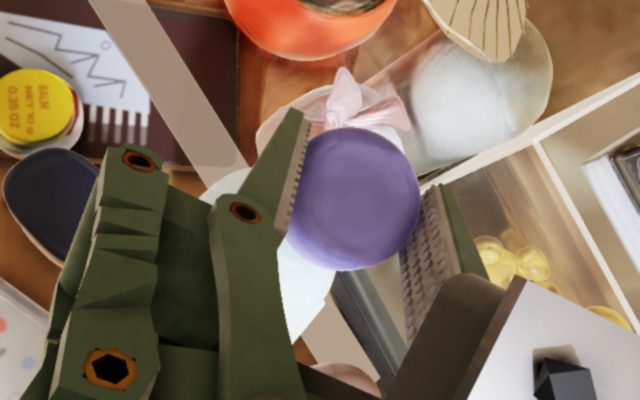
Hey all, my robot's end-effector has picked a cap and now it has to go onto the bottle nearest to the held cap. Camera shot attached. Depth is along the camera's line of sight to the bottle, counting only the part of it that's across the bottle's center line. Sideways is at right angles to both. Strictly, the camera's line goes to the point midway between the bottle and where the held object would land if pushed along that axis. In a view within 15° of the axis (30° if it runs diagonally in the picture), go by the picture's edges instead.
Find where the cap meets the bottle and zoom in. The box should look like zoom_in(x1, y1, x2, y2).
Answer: zoom_in(160, 80, 450, 370)
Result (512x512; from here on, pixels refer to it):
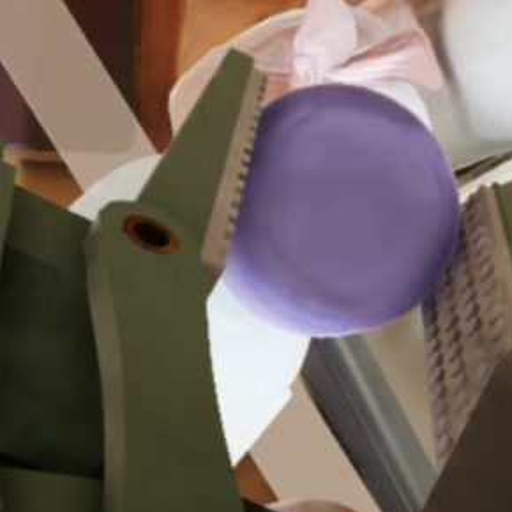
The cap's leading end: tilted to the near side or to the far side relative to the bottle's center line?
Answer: Far side
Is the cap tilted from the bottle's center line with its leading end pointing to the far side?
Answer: Yes
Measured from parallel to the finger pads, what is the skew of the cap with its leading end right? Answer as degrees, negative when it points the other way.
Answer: 0
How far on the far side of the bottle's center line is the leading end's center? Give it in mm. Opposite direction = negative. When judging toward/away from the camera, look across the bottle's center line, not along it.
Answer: +4.3
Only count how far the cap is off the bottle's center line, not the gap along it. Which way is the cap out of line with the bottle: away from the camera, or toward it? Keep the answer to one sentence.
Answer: It is out of line away from the camera.
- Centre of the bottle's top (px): [247, 257]
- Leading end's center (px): [319, 217]
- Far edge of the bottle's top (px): [321, 214]
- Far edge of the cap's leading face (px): [414, 163]
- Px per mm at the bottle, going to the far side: 4.7
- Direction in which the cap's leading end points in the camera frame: [-0.25, 0.17, 0.95]
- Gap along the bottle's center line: 28.8 mm
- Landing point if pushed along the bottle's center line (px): [265, 249]
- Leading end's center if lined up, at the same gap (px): [299, 227]
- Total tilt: 7 deg
